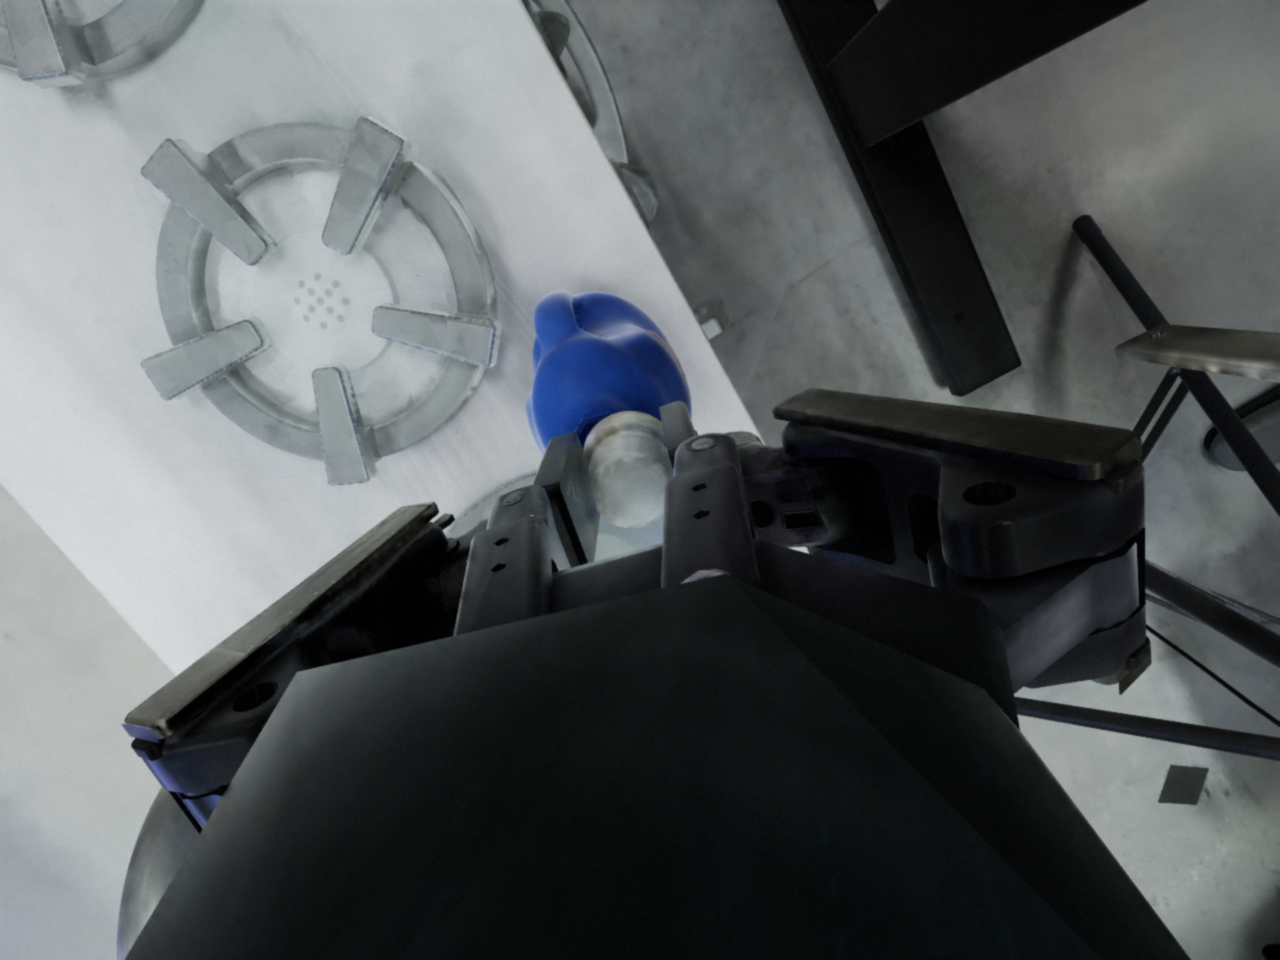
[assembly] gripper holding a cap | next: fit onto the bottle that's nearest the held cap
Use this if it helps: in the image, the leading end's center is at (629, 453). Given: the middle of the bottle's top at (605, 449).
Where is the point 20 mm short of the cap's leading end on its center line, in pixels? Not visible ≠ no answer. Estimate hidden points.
(631, 487)
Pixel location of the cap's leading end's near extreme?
(635, 410)
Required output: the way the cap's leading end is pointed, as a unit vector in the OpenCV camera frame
[-0.03, -0.44, 0.90]
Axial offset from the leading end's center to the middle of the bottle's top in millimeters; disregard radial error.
3.5 mm
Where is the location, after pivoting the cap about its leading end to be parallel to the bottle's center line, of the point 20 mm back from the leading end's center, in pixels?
(628, 476)
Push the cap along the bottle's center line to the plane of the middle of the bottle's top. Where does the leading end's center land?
(630, 450)
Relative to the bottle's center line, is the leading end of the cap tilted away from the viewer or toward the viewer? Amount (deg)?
toward, 8°
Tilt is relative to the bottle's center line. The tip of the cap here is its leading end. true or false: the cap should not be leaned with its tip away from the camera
false
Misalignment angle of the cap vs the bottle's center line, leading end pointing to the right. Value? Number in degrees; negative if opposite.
-3
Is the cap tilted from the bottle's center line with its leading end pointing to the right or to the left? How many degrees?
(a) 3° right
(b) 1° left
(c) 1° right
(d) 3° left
d
